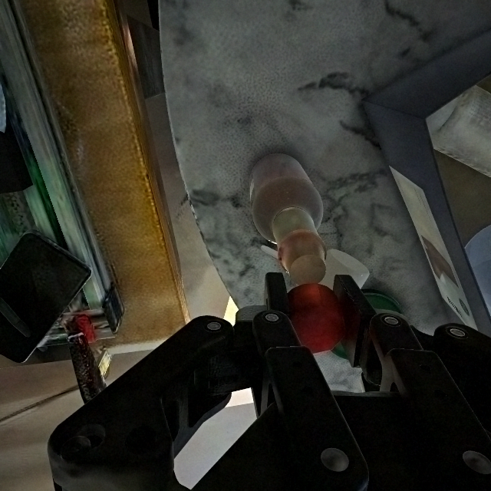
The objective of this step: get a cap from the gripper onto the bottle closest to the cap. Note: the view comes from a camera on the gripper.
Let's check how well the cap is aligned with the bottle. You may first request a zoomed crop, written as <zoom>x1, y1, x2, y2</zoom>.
<zoom>240, 230, 380, 370</zoom>
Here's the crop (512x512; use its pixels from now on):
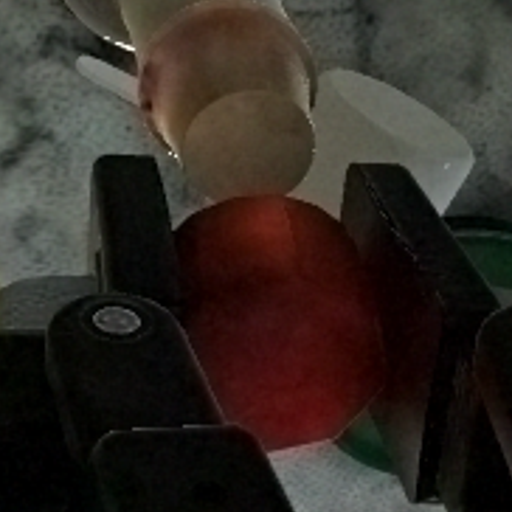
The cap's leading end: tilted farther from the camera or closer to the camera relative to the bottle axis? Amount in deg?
closer, 6°
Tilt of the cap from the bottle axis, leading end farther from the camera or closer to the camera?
closer
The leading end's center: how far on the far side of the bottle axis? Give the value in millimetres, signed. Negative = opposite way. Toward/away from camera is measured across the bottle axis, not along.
-2.0
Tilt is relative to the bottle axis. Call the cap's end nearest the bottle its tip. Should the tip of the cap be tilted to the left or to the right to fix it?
The tip should be tilted to the left.
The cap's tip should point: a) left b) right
a
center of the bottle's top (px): x=248, y=150
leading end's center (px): x=254, y=282
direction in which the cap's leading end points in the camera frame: [0.00, -0.51, 0.86]
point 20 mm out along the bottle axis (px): x=274, y=228
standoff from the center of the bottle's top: 32.4 mm
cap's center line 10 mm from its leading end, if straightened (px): x=269, y=334
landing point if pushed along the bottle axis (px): x=214, y=147
